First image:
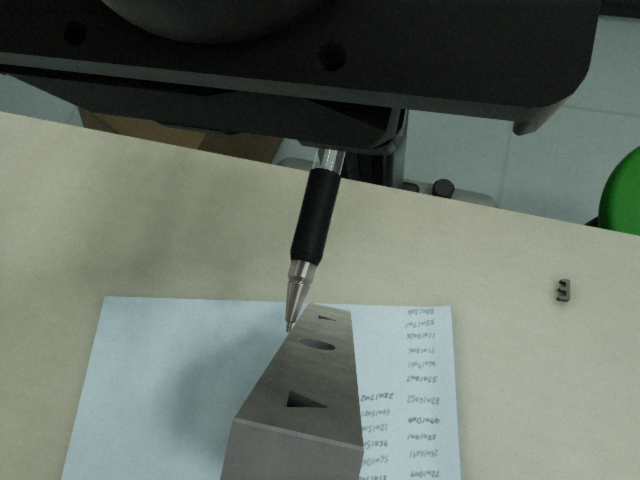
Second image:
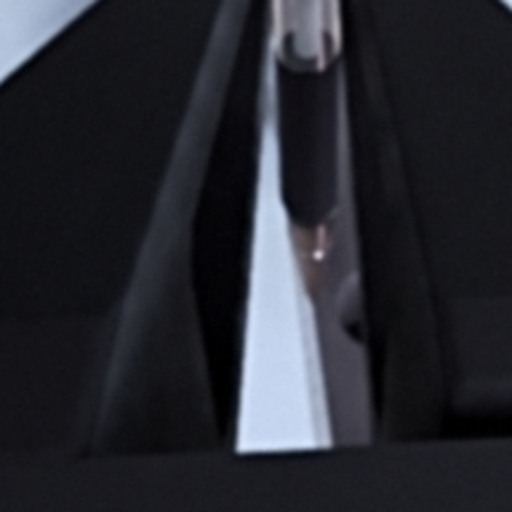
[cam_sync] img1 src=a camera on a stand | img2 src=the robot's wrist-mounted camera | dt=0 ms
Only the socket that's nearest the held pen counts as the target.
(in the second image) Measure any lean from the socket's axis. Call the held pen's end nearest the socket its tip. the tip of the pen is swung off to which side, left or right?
right

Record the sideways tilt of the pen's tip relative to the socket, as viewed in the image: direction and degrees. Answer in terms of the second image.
Right, 3°

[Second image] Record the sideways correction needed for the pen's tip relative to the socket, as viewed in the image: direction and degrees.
Left, 3°

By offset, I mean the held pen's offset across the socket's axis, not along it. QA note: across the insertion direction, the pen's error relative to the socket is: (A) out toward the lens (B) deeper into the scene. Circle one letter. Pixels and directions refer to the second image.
A

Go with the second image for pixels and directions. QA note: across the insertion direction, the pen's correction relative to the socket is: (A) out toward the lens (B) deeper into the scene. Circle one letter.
B

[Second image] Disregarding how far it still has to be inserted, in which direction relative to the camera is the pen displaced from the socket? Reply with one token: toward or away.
toward

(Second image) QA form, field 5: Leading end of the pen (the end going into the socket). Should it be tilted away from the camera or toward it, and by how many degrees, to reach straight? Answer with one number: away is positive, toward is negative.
13°

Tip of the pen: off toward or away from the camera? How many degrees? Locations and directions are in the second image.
Toward, 13°

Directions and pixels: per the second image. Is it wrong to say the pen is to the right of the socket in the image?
Yes
